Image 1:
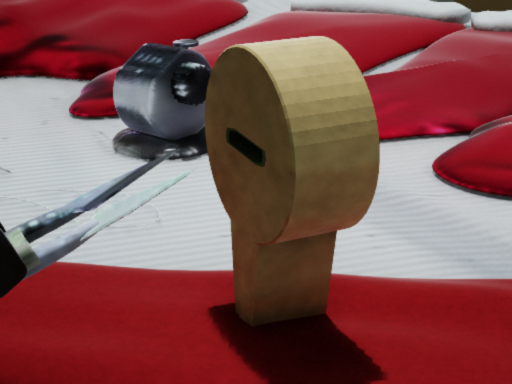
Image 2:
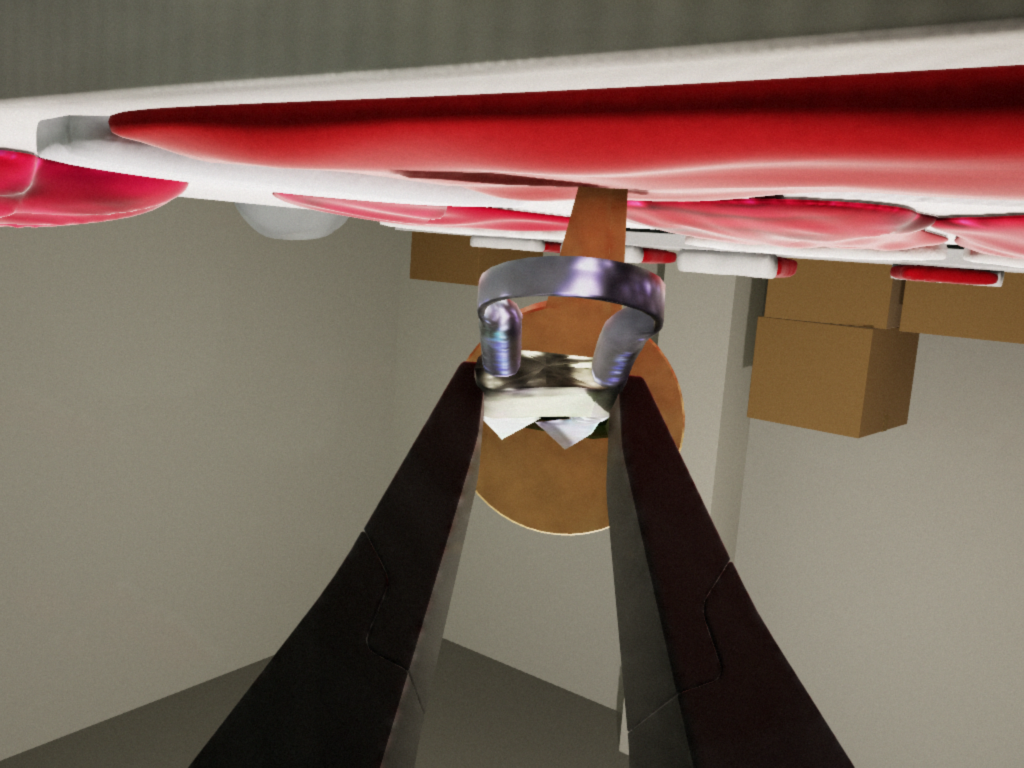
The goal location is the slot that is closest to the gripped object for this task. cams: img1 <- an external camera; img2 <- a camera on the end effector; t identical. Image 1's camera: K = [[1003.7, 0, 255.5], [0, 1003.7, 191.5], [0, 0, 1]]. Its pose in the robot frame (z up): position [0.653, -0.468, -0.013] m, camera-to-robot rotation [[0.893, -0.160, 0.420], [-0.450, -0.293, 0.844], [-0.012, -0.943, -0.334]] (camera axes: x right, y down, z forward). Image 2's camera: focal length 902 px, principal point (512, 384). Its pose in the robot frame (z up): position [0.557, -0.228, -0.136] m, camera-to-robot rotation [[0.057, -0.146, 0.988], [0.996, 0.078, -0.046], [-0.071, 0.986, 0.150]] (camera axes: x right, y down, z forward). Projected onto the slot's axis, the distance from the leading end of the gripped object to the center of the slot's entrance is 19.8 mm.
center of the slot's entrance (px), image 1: (245, 146)
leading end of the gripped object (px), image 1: (190, 157)
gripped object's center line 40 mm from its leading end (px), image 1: (56, 231)
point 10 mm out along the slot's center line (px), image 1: (212, 151)
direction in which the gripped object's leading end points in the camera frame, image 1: [0.84, -0.49, 0.23]
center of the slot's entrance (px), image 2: (566, 422)
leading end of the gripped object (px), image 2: (533, 444)
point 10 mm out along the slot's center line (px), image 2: (566, 430)
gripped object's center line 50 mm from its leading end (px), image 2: (545, 395)
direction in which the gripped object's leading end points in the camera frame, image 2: [-0.02, 0.23, 0.97]
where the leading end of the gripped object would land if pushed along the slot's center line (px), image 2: (536, 427)
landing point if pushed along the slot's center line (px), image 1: (256, 146)
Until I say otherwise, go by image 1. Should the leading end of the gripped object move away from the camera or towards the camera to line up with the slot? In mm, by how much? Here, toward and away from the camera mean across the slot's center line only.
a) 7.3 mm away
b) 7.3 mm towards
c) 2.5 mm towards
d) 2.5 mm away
a
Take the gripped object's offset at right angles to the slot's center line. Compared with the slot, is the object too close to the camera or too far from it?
Too close
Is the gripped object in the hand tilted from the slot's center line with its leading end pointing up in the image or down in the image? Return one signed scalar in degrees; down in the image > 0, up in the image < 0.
-20
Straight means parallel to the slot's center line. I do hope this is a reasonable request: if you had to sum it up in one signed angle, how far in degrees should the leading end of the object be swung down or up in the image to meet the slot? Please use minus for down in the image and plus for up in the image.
-20°
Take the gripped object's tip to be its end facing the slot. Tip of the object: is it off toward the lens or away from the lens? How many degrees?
Toward the lens, 10°
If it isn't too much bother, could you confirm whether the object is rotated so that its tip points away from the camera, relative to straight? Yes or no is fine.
No
